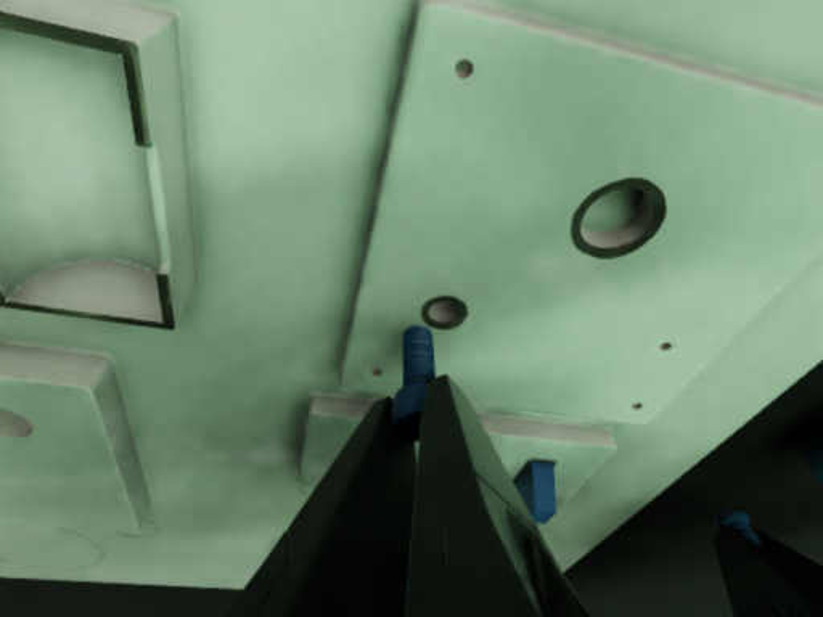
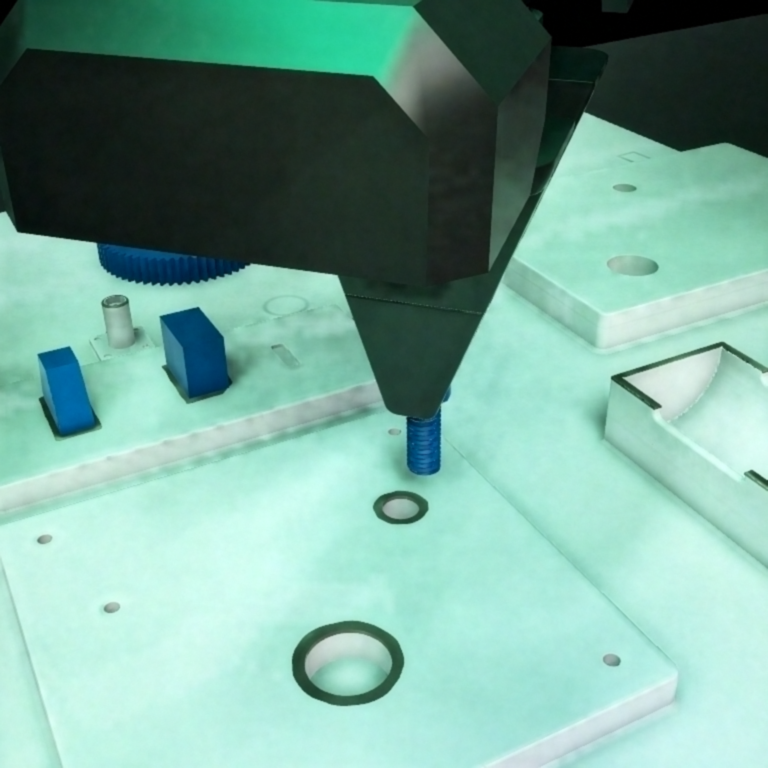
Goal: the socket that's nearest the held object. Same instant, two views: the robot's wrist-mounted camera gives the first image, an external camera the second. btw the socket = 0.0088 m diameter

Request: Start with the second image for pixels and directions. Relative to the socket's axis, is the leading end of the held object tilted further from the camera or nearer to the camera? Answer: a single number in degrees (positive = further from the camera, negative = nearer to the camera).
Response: -1
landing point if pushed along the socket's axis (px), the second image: (423, 493)
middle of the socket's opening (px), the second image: (400, 507)
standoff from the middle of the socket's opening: 8.1 mm
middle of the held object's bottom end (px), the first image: (417, 335)
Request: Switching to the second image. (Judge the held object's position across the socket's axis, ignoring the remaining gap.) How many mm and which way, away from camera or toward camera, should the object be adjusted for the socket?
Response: 5.3 mm toward the camera.
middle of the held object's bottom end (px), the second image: (423, 466)
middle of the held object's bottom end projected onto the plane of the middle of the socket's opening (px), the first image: (416, 314)
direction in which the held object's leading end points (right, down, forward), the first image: [-0.02, -0.69, 0.72]
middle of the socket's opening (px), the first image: (444, 313)
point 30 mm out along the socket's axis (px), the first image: (454, 402)
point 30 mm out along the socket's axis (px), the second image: (399, 399)
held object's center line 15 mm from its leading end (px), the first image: (419, 381)
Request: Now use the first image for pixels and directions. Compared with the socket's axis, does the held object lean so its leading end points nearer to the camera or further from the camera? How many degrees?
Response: 1 deg nearer
